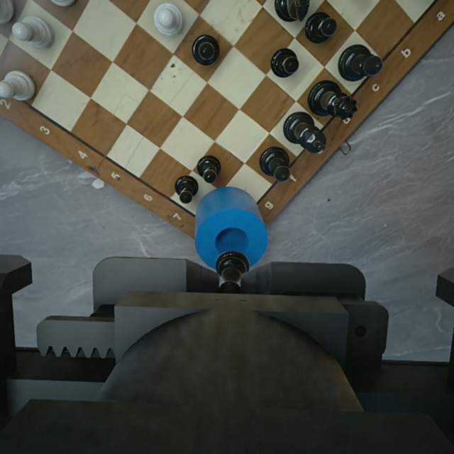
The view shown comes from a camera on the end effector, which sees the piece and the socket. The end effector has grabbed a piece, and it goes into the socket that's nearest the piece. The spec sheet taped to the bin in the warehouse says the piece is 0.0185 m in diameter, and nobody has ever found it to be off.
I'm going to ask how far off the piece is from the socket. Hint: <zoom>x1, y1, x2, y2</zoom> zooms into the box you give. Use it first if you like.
<zoom>140, 180, 290, 330</zoom>
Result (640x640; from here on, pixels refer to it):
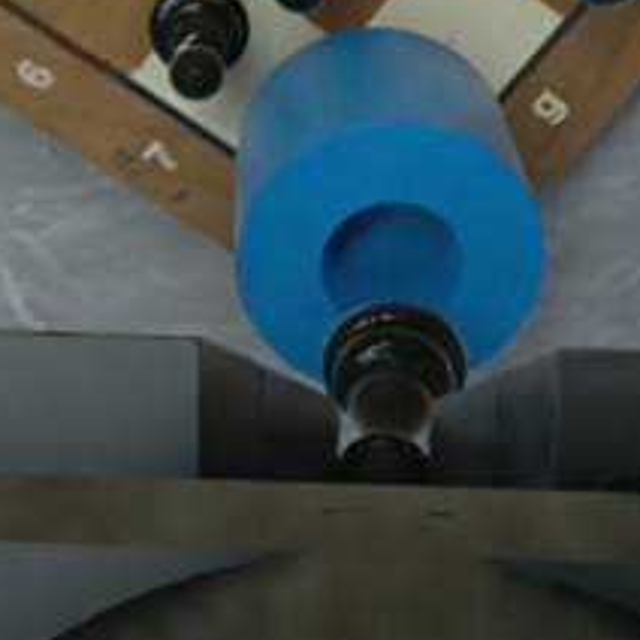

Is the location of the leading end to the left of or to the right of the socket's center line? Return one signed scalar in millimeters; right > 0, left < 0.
-1.7

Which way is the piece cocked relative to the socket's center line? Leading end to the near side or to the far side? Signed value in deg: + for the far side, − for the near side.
-1

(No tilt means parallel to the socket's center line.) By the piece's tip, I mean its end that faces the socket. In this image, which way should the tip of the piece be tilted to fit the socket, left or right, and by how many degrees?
Left, 9 degrees

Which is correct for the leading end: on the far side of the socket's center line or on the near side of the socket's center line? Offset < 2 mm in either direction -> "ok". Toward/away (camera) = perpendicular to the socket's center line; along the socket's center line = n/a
near side
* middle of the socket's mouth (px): (392, 266)
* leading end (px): (395, 358)
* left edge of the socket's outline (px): (321, 278)
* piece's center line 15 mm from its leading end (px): (388, 432)
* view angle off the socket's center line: 30 degrees
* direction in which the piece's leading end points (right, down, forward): [0.07, -0.49, 0.87]
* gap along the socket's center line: 35.6 mm
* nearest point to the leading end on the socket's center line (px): (416, 402)
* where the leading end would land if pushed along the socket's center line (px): (373, 226)
